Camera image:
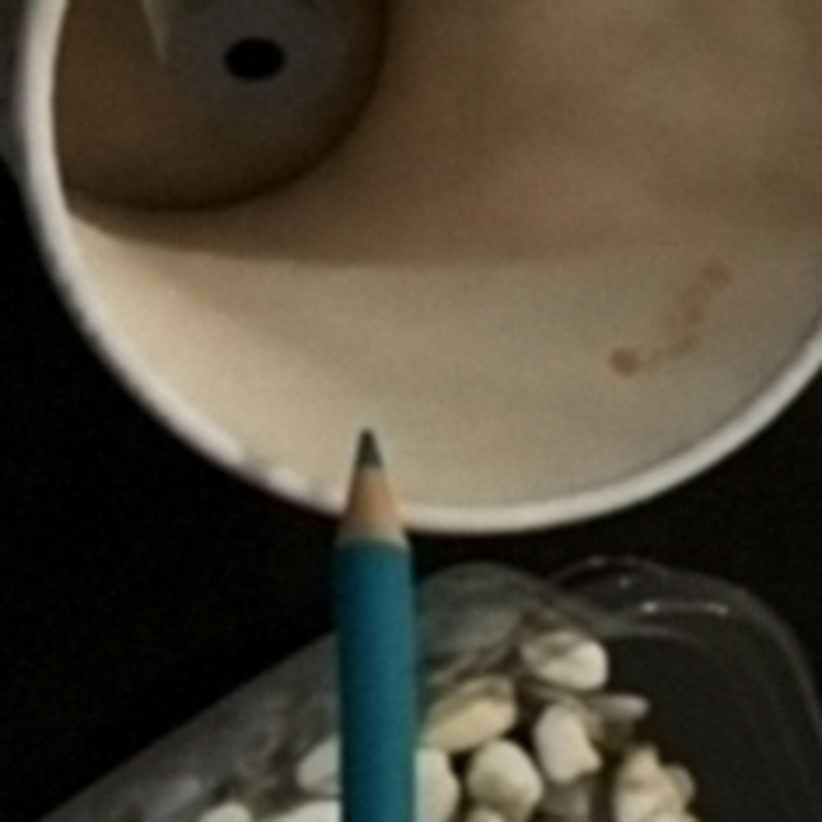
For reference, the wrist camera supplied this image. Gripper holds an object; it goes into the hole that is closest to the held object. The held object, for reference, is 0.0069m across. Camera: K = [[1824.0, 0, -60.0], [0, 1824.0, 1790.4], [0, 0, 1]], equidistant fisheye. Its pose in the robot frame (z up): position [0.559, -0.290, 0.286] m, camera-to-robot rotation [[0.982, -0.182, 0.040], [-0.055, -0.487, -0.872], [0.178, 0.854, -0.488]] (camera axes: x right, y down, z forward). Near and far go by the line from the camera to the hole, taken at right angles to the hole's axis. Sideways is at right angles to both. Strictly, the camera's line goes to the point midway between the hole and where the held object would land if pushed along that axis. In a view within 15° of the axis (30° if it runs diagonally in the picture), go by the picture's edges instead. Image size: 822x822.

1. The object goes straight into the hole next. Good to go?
Not yet. Tilt the object's rear end 10 deg right and 9 deg closer to the camera, pivoting on its leading end. Move the object 9.5 mm farther from the camera. Then guide it straight in.

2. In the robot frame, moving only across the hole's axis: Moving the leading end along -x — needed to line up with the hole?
No

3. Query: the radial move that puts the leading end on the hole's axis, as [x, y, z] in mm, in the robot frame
[4.0, -7.6, -4.0]

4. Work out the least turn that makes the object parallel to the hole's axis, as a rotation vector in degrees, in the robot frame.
[-12, 6, 2]
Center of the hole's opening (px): (254, 59)
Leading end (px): (367, 430)
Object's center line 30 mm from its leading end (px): (376, 702)
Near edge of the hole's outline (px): (247, 37)
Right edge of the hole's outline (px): (285, 52)
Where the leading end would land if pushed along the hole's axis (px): (233, 5)
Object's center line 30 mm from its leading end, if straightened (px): (429, 674)
